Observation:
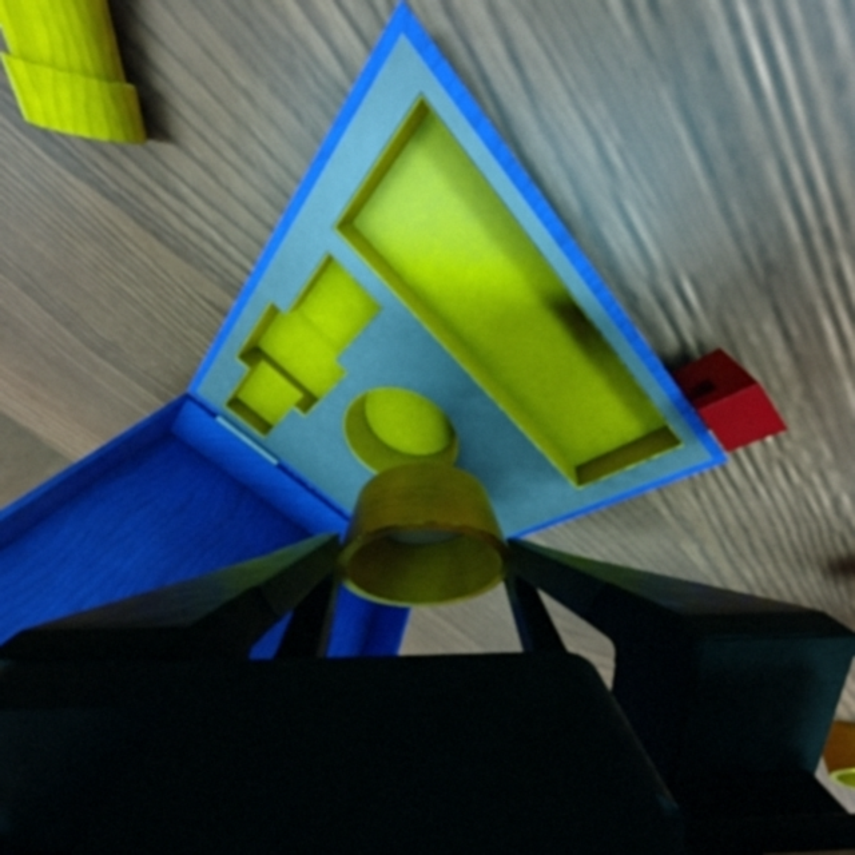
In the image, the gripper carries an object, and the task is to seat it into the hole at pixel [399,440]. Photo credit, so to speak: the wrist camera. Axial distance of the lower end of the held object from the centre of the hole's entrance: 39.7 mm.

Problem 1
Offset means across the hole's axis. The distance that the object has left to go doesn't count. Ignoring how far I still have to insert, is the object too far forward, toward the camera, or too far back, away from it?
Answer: It's too far forward.

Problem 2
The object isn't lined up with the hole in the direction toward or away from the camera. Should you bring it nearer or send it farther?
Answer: Farther

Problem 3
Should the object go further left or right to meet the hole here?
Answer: left

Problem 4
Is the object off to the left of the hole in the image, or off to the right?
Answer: It's off to the right.

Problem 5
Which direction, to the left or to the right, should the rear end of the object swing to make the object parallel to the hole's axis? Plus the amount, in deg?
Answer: Left, 16 degrees

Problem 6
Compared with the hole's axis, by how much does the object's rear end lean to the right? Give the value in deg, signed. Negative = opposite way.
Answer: 16

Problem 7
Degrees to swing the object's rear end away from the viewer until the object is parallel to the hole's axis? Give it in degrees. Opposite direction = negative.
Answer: -1

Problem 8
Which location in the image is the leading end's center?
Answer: [422, 505]

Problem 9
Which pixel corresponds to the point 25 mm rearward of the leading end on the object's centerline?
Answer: [424, 568]

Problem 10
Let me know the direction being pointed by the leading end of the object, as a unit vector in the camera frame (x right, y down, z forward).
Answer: [-0.03, -0.67, 0.75]

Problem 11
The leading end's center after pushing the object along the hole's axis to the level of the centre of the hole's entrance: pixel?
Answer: [442, 442]

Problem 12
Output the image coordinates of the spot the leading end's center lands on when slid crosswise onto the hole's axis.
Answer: [369, 500]

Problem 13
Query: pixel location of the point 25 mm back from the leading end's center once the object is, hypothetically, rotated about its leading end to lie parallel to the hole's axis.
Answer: [403, 562]
